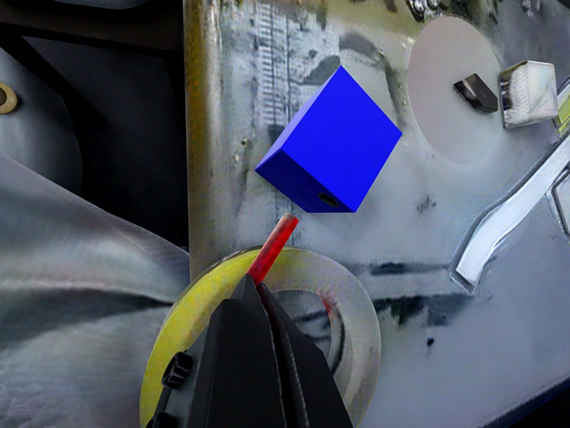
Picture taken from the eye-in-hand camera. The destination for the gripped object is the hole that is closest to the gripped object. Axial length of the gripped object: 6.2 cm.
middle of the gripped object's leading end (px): (292, 216)
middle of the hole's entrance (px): (328, 200)
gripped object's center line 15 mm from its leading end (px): (272, 247)
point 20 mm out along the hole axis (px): (303, 239)
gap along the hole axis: 15.0 mm
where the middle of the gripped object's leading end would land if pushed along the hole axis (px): (311, 187)
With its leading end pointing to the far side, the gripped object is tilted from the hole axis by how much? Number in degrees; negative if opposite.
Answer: 1
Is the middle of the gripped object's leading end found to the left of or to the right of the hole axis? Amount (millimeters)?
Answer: left, 8.9 mm
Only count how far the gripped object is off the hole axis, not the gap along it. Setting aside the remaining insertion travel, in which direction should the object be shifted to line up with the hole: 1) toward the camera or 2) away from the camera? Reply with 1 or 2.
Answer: 2
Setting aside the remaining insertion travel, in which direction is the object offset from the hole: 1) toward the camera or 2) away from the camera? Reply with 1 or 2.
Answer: 1
